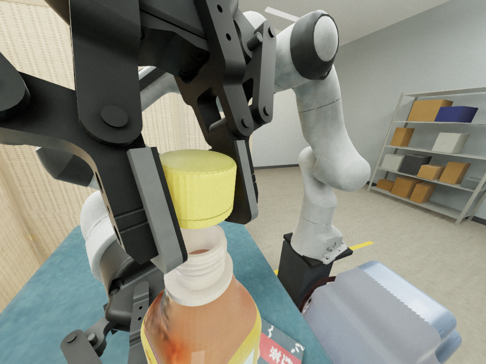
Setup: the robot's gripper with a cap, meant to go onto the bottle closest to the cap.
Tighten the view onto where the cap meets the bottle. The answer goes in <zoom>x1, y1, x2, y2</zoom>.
<zoom>110, 110, 300, 300</zoom>
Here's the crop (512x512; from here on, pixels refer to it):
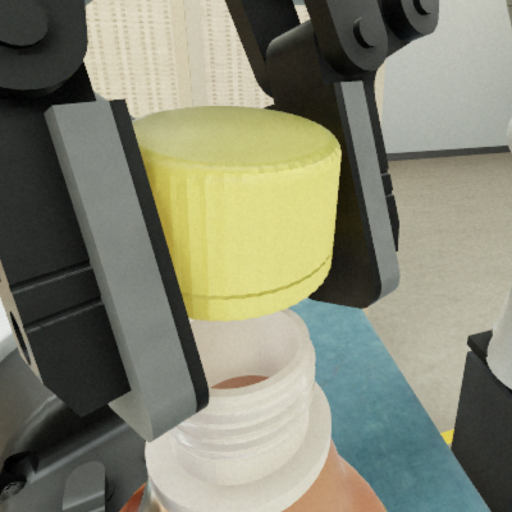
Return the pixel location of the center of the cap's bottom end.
[234, 258]
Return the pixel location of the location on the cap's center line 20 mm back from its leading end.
[234, 139]
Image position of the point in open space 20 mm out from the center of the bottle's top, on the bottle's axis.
[231, 238]
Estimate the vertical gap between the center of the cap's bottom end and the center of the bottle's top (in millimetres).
16.4 mm
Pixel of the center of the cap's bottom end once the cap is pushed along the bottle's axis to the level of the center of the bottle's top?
[239, 341]
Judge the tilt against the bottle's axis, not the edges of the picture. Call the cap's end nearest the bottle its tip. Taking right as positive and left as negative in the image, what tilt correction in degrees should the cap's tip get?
3°
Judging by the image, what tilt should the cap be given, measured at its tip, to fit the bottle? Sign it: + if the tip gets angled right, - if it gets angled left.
3°
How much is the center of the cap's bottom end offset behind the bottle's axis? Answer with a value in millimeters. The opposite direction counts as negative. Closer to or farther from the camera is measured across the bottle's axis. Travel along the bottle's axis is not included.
-0.1
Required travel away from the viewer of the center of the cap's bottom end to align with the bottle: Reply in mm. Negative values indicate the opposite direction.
0.1
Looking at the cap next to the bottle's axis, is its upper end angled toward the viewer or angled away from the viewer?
toward
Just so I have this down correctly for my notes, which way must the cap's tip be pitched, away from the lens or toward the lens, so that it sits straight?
Toward
